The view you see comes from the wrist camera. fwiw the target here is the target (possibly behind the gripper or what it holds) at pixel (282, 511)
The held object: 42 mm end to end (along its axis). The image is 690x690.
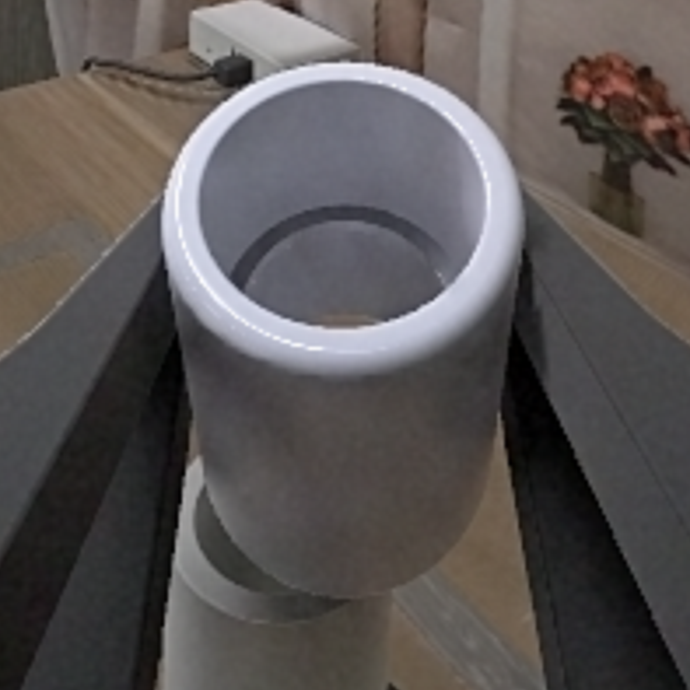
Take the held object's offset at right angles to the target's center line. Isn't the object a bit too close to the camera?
No

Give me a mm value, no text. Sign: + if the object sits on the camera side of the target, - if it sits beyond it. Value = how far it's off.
-3.0

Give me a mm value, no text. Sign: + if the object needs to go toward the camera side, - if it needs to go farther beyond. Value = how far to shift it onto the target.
3.0

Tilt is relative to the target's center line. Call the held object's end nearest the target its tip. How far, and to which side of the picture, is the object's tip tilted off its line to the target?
2.7° to the right

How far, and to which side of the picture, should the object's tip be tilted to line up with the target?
2.7° to the left

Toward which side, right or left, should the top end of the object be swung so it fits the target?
right

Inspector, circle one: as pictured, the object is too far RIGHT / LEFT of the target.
Right

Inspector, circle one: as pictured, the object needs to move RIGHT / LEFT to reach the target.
Left

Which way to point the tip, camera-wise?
Toward the camera.

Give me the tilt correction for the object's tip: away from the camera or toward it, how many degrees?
Toward the camera, 23.4°

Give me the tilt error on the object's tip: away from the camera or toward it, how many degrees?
Away from the camera, 23.4°
